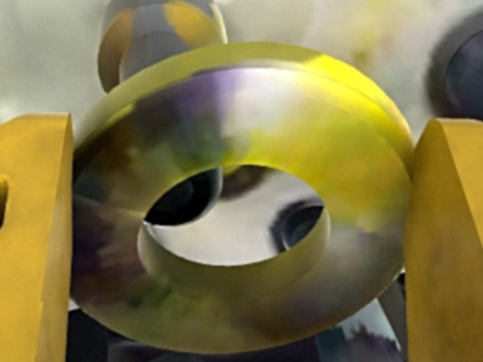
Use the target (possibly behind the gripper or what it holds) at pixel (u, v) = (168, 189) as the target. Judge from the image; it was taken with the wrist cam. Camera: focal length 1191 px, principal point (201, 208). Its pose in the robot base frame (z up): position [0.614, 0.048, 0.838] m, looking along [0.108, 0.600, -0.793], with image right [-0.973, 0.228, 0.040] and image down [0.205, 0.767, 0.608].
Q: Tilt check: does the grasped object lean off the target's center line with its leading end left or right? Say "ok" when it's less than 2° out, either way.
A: ok
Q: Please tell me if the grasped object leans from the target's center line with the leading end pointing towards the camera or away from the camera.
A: Towards
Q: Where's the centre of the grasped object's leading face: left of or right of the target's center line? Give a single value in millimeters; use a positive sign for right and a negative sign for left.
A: 5.8
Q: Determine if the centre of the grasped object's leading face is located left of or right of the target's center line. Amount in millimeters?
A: Right, 5.8 mm
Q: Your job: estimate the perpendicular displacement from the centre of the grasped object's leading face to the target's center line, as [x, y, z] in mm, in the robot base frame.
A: [6.1, 0.7, 0.0]
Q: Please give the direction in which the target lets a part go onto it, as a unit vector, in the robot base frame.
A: [0.00, 0.00, -1.00]
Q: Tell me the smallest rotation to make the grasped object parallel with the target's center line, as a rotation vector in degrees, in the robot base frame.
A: [5, -2, 0]
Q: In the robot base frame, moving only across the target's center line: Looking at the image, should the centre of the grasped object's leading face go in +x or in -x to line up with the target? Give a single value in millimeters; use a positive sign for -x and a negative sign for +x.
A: -6.1
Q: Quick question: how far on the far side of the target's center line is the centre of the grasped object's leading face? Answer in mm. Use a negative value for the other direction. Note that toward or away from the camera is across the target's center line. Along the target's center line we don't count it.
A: -1.8
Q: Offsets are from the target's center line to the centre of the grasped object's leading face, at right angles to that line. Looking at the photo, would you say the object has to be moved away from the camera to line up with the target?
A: Yes
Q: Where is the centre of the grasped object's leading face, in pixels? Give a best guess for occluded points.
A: (228, 197)
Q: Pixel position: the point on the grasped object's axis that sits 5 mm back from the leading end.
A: (230, 233)
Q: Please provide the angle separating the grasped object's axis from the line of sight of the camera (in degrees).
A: 42°
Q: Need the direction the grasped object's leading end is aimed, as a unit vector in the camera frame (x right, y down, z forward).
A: [-0.03, -0.68, 0.74]
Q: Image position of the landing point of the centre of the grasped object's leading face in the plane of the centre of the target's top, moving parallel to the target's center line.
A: (226, 171)
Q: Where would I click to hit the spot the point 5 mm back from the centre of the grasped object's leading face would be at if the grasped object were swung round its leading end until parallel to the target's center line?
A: (231, 229)
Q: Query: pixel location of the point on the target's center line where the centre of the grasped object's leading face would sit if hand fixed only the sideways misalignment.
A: (168, 215)
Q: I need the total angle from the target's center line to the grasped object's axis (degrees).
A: 5°
